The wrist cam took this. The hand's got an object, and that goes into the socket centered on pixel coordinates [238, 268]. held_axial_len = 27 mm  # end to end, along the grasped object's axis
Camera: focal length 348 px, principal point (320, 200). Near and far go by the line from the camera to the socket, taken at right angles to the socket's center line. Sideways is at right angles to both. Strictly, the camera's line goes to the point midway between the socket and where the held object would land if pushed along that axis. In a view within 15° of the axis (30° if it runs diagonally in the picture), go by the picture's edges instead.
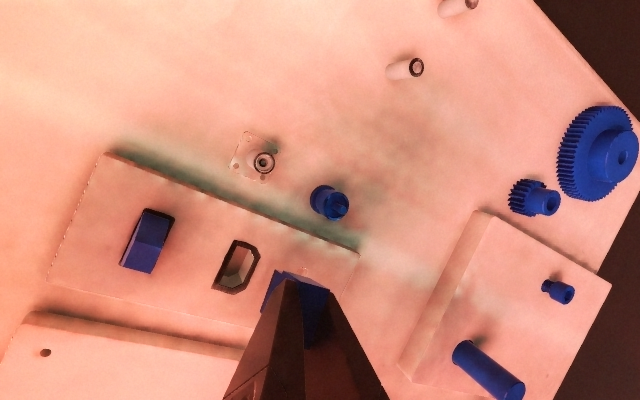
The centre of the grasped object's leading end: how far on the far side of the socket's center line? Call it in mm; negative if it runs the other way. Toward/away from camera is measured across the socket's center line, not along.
10.3
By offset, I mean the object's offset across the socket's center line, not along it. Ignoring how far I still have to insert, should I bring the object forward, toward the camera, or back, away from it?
I should bring it forward.
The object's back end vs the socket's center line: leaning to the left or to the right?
Right
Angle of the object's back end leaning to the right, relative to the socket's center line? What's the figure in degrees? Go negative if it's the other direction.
8
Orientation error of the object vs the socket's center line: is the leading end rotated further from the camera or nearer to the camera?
Further
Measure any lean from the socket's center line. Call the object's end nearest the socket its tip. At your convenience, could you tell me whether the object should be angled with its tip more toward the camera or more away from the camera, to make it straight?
Toward
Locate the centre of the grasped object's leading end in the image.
(276, 292)
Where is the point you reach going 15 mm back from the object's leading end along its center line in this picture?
(291, 304)
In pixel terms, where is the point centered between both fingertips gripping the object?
(297, 291)
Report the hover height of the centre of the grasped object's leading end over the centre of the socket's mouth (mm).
15.3
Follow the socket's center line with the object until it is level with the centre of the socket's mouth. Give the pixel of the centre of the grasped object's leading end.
(267, 276)
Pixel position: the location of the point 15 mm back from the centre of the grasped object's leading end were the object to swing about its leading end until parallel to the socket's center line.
(288, 312)
